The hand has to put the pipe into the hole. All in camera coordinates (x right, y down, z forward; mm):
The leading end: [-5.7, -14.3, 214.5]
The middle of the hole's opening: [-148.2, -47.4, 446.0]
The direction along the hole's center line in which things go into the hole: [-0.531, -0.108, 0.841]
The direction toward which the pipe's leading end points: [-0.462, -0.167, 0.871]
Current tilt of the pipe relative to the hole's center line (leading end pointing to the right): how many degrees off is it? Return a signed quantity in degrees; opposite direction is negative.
4
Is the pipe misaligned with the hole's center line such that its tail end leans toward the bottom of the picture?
Yes
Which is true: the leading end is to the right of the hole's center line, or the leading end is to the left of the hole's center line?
Left
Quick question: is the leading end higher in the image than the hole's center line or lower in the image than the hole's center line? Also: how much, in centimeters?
0.3 cm lower
